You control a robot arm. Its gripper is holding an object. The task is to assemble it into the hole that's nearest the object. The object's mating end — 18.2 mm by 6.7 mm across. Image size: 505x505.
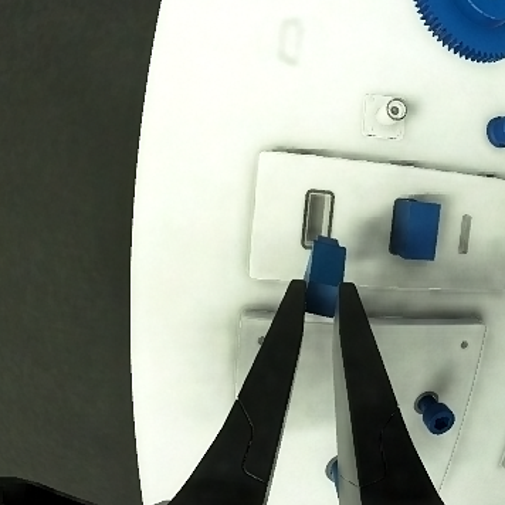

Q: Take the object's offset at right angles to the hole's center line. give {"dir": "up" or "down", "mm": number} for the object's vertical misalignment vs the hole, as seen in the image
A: {"dir": "down", "mm": 11.8}
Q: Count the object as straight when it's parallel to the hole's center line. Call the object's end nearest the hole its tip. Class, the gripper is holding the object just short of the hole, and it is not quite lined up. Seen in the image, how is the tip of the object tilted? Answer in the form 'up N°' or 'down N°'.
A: up 12°
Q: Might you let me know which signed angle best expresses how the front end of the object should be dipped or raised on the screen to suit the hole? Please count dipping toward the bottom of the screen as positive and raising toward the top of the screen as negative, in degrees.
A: +12°
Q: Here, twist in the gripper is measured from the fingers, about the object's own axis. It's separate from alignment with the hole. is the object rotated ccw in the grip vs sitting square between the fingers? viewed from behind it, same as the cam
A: no
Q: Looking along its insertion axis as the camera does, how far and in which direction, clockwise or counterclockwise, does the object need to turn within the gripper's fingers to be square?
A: It needs to turn 10° counterclockwise in the fingers.
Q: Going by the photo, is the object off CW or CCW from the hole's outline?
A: It's off 8° CW.
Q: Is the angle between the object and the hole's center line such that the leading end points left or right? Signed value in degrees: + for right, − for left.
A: 7
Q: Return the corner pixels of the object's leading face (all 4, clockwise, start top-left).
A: [317, 234], [338, 239], [323, 288], [304, 284]
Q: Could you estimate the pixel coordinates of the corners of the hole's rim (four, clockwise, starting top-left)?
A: [310, 193], [330, 195], [325, 245], [305, 244]
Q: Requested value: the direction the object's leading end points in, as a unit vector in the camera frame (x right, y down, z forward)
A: [0.07, -0.25, 0.96]
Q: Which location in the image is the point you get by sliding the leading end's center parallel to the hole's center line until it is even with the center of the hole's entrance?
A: [311, 250]
